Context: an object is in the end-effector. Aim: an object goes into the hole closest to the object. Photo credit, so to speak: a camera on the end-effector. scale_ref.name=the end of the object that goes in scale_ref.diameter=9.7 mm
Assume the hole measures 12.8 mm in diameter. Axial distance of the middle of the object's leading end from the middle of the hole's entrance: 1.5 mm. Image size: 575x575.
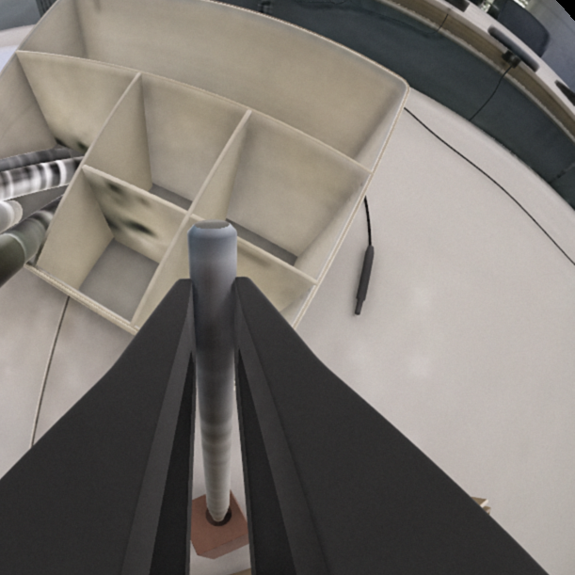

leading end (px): (218, 517)
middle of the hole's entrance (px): (218, 513)
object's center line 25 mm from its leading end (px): (217, 495)
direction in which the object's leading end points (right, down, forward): [0.02, 0.84, 0.54]
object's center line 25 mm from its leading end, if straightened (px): (207, 506)
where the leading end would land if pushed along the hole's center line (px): (218, 517)
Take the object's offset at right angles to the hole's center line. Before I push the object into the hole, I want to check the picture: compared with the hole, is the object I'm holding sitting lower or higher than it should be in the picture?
lower
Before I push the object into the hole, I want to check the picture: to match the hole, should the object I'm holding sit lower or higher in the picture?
higher
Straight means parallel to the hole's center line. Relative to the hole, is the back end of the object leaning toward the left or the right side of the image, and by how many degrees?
Toward the right side, 10.1 degrees
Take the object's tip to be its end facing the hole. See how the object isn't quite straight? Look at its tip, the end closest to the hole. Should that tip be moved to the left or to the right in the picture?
Right
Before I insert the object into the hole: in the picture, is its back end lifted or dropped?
Lifted
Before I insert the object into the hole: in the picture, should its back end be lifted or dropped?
Dropped
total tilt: 15.3°
